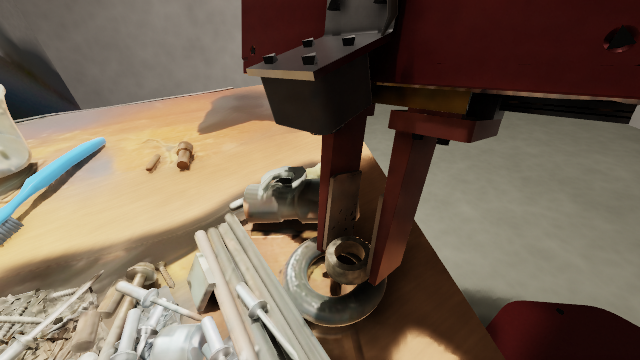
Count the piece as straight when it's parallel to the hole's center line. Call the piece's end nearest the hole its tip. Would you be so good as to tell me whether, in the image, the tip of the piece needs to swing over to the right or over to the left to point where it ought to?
It needs to swing 3° over to the right.
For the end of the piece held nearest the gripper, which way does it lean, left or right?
right
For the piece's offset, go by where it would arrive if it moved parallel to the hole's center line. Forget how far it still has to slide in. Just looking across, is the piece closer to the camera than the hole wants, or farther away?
closer
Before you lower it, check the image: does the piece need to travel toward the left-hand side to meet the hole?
Yes
